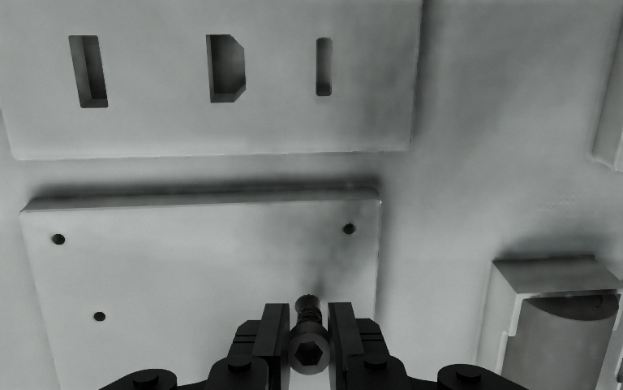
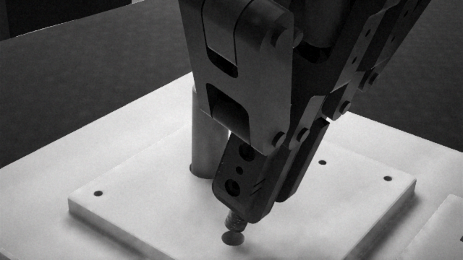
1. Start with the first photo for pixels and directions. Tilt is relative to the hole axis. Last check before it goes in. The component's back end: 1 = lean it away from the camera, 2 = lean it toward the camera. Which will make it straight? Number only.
1

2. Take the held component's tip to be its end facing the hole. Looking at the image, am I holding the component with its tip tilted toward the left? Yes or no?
No

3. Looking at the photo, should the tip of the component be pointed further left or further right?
It should be pointed further left.
